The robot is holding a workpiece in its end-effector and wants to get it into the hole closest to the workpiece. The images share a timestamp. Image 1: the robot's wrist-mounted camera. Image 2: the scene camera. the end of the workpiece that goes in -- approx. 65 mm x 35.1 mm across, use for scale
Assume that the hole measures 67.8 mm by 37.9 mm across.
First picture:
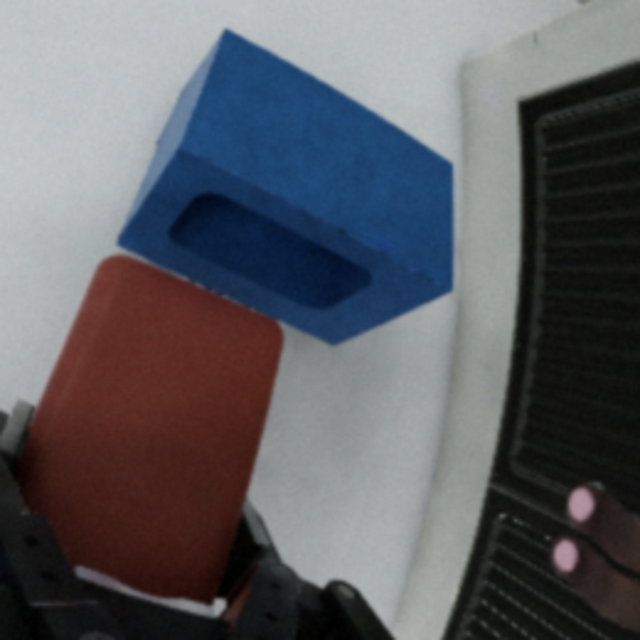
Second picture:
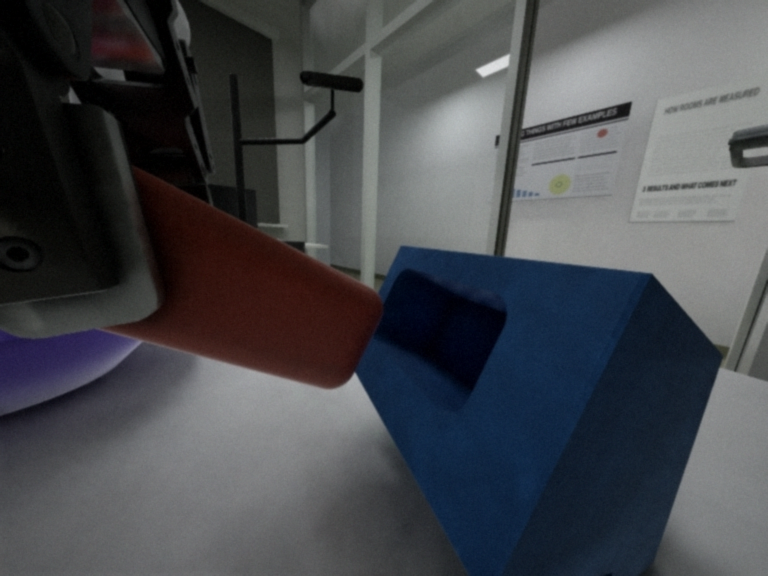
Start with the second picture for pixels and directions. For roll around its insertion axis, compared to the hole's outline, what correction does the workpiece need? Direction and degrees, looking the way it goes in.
Clockwise 2°
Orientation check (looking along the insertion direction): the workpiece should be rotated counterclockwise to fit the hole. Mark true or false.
False
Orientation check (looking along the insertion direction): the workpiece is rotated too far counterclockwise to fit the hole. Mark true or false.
True
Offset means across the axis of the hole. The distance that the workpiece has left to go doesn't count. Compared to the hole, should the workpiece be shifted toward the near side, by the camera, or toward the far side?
Toward the near side, 21.1 mm.
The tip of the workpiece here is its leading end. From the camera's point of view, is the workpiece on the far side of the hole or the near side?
The far side
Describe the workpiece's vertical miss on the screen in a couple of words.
Too far down
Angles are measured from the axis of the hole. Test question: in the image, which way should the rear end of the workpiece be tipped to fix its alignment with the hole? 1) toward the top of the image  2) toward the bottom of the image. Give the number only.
2
